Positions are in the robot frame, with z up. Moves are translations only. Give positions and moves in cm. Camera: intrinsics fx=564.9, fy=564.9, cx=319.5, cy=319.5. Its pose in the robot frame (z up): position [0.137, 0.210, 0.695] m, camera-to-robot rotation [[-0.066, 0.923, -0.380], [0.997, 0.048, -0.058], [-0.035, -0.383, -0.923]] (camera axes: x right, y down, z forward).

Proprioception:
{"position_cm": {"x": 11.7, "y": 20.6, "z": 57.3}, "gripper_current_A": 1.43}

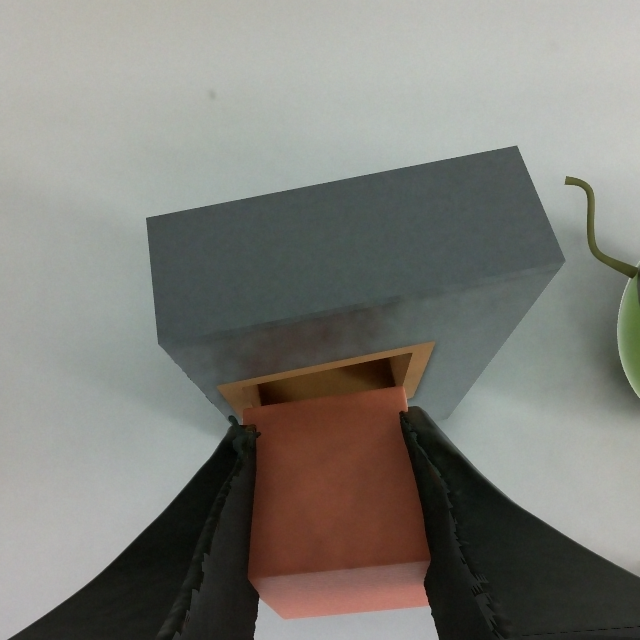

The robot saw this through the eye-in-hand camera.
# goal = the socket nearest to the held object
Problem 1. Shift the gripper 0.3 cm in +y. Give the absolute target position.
{"x": 11.7, "y": 20.9, "z": 57.3}

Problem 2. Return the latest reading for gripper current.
1.43 A
